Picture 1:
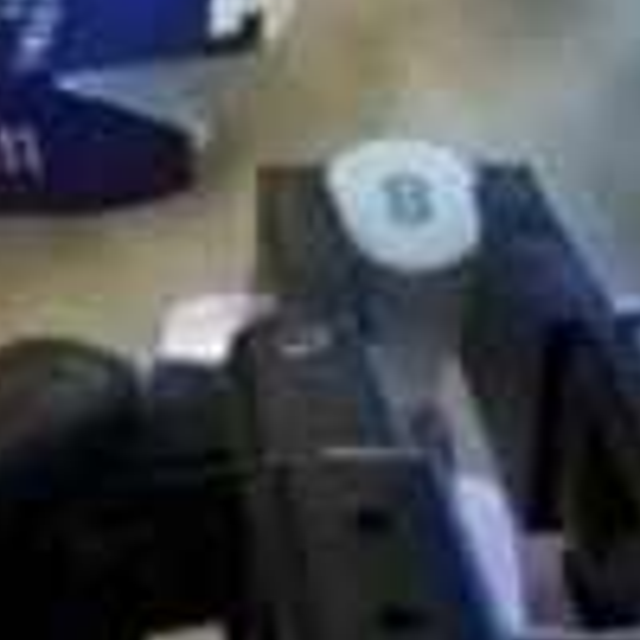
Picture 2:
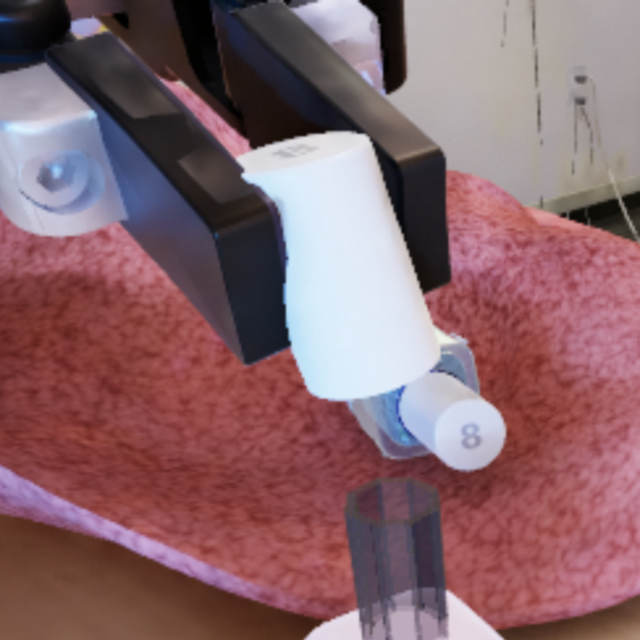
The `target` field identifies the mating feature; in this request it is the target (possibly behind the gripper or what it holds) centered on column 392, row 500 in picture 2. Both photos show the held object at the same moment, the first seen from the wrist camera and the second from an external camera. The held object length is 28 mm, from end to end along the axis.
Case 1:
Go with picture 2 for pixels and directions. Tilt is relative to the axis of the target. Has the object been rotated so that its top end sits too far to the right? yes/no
no

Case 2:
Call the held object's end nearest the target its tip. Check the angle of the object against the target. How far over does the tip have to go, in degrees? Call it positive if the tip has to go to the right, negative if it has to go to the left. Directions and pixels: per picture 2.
-13°

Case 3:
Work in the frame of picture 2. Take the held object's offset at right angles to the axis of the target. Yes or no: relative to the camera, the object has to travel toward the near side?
Yes
